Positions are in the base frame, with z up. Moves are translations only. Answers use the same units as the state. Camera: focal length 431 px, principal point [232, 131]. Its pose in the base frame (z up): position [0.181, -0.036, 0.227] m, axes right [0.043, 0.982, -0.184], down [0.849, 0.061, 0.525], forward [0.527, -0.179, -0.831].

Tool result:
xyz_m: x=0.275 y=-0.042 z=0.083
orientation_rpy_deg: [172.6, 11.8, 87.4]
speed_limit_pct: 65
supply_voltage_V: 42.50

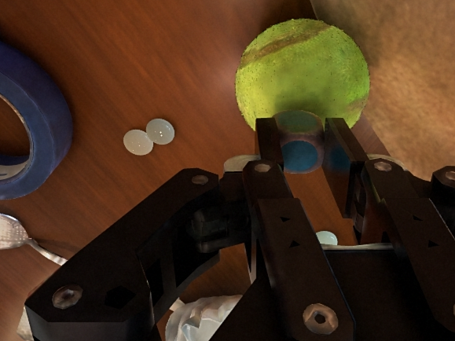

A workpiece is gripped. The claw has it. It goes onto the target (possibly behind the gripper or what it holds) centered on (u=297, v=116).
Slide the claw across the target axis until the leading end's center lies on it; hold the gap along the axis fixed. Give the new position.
x=0.273 y=-0.041 z=0.083
